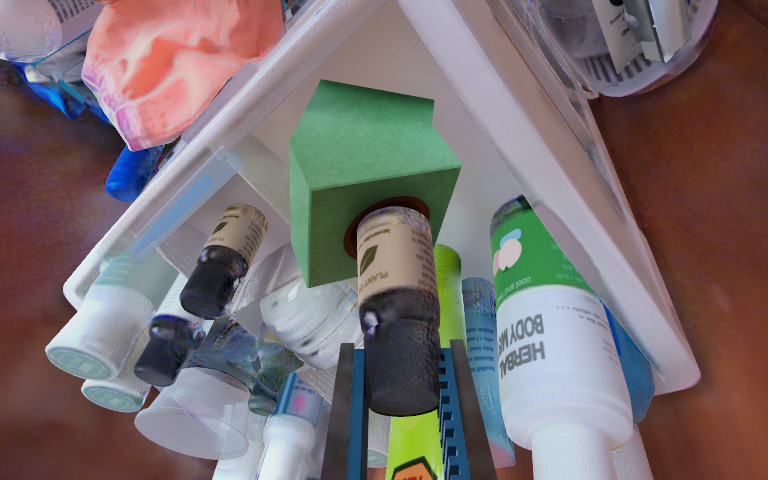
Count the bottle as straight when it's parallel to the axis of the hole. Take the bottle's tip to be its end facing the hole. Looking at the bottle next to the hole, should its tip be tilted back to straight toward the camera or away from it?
Its tip should be tilted back toward the camera.

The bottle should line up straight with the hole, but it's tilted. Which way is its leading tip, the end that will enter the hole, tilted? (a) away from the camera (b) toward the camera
a

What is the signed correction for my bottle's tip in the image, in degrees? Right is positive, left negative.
-18°

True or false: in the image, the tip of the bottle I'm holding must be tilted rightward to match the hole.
False

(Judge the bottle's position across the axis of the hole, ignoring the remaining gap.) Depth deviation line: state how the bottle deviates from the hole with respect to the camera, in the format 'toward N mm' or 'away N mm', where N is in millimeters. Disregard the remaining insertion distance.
toward 8.2 mm

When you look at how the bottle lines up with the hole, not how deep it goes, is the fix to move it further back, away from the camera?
Yes
